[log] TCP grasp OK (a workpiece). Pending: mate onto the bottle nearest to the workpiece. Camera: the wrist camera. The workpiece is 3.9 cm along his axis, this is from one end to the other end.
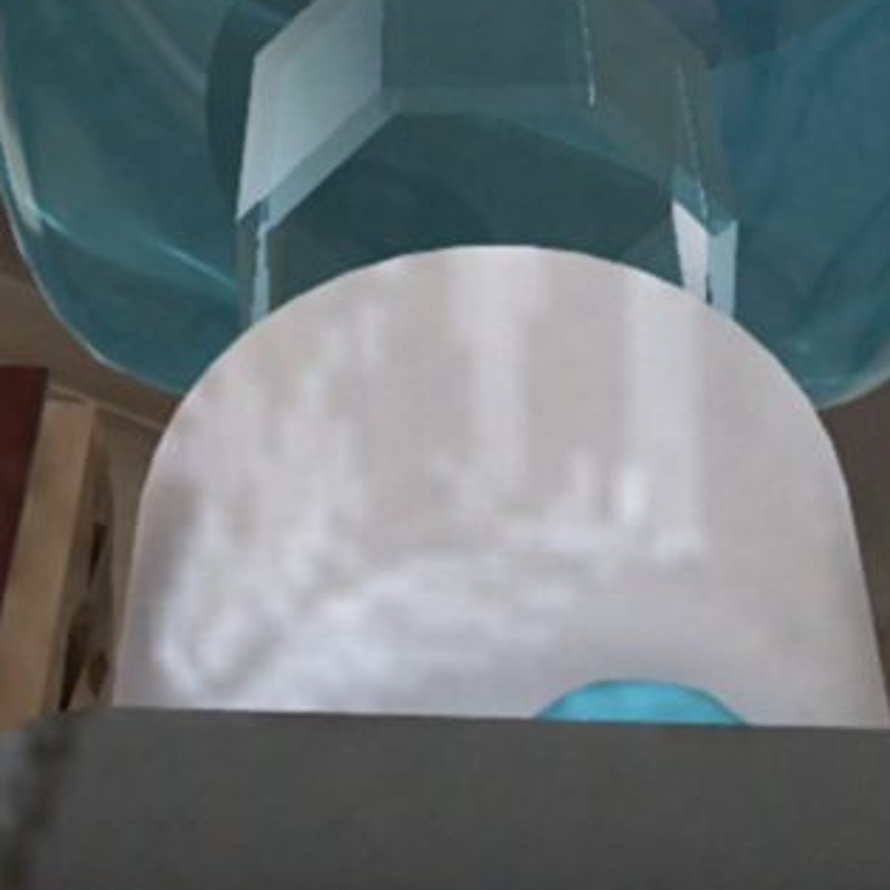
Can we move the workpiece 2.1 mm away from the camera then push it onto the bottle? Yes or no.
No. That move goes the wrong way. Move the workpiece 2.1 mm toward the camera. Then slide it straight on.
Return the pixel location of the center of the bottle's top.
(486, 313)
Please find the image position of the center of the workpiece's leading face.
(495, 565)
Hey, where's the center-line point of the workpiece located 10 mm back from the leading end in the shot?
(498, 698)
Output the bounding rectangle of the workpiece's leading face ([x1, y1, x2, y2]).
[136, 245, 851, 852]
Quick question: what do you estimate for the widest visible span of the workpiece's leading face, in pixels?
715 px
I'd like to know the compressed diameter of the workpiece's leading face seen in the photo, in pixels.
603 px
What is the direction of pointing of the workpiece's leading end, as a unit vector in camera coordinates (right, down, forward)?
[-0.02, -0.47, 0.88]
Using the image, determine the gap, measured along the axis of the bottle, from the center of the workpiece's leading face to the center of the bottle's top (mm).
19.4 mm
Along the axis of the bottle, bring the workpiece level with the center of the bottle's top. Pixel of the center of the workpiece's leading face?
(486, 352)
